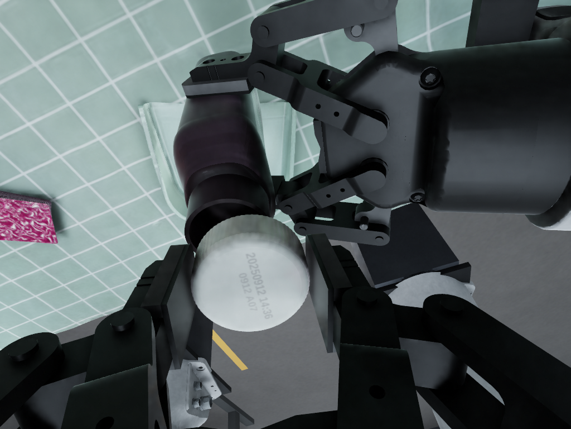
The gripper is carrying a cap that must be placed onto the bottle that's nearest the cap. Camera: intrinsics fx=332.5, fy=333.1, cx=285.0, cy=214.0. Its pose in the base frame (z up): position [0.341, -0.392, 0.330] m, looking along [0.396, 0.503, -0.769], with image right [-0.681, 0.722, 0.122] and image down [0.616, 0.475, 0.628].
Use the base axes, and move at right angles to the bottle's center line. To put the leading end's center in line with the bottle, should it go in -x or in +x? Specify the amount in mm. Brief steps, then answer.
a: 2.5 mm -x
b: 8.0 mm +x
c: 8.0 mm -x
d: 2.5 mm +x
Move right ≈ -8.2 mm, along [-0.63, 0.77, 0.00]
Move away from the camera ≈ -3.5 mm, along [0.77, 0.63, 0.00]
x: -8.2 × -0.63 + -3.5 × 0.77 = 2.5 mm
Final answer: d
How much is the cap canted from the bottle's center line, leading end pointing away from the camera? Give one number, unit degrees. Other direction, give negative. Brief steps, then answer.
If it were straight, the cap would be seen about 47° from end-on
It's seen about 34° from end-on
Its rear end leans 47 - 34 = 13° toward the camera, so its leading end points away from the camera
Final answer: 13
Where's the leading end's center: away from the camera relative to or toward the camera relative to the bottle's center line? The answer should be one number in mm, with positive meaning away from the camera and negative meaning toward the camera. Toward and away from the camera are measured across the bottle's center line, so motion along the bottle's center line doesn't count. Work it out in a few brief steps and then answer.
Leading end at (250, 262), bottle at (229, 233)
Gap along the axis ≈ 12.9 mm
Pushed straight on, it lands at (249, 239)
Its miss has a component of 6.3 px away from the camera
Scale that way ≈ 1.81 px/mm
Offset = 6.3 / 1.81 = 3.5 mm
Final answer: 3.5
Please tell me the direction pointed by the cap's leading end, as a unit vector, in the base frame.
[0.16, 0.16, -0.97]
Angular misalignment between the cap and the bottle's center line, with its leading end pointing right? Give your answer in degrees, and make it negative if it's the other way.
1
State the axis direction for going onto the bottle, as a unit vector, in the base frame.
[0.00, 0.00, -1.00]
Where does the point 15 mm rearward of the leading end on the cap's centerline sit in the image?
(251, 287)
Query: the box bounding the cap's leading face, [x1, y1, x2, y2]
[195, 213, 304, 305]
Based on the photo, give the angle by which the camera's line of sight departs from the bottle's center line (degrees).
42°
